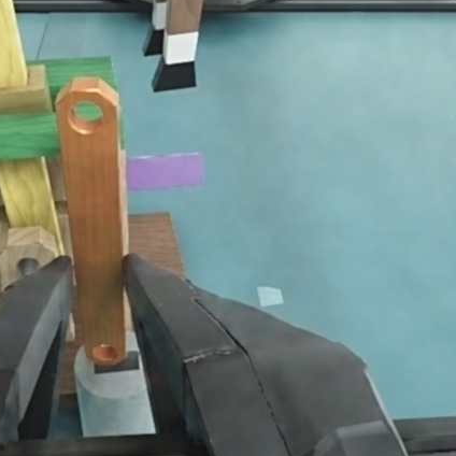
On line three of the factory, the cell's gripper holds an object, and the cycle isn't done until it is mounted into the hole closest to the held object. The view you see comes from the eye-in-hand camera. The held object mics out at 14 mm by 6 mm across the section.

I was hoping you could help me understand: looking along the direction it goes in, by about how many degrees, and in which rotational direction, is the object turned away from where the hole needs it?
8° clockwise
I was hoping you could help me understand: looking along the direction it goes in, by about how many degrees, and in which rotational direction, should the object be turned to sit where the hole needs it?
8° counterclockwise
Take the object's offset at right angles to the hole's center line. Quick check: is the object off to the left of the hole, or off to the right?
It's off to the left.
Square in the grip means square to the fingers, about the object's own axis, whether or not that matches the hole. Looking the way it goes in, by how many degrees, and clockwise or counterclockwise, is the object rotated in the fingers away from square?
It's rotated 5° clockwise away from square.
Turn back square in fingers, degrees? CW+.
-5°
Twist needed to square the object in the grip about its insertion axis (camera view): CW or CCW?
CCW
